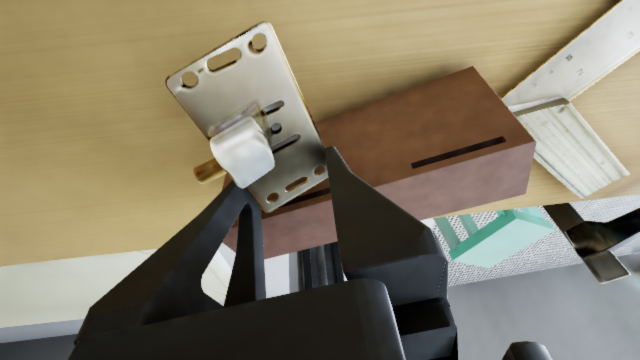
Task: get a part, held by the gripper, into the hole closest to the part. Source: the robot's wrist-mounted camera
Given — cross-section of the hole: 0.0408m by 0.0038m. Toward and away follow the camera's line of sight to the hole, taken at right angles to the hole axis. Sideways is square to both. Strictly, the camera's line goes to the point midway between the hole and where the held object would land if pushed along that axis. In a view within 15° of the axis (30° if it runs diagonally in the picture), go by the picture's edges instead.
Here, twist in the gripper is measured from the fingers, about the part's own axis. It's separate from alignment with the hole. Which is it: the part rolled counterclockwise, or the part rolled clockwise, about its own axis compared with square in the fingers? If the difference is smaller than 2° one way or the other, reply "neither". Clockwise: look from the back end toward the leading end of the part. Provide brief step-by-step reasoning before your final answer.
Across its leading end, its midline runs from [267, 213] to [333, 175]
Square in the fingers, that would run from [265, 203] to [337, 183]
So it's rolled about 20° counterclockwise
So: Counterclockwise
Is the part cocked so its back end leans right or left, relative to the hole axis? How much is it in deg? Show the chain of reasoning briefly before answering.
Leading end at [300, 193]
50 mm back along its center line: [251, 107]
If it were straight, that would be at [243, 112]
The difference has a component of 9.8 px right
At about 2.81 px/mm, that's 9.8 / 2.81 = 3.5 mm
Its back end leans asin(3.5 / 50) = 4° that way, so its leading end points left
So: 4° right
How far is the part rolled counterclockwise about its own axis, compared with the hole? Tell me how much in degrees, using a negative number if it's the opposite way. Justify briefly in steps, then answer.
Across its leading end, its midline runs from [267, 213] to [333, 175]
Matched to the hole, that would run from [265, 202] to [337, 184]
So it's rolled about 22° counterclockwise
So: 22
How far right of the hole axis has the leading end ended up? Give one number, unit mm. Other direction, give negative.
3.3
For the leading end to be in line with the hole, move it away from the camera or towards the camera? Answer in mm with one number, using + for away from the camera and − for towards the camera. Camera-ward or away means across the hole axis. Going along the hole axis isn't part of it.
8.1
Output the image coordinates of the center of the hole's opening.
[296, 199]
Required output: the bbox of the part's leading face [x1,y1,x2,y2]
[266, 174, 334, 214]
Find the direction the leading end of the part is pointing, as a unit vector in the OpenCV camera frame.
[0.30, 0.65, 0.70]
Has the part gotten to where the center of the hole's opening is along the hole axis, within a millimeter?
No
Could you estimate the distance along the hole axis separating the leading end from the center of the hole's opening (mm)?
10.0
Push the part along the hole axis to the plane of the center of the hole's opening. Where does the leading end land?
[308, 205]
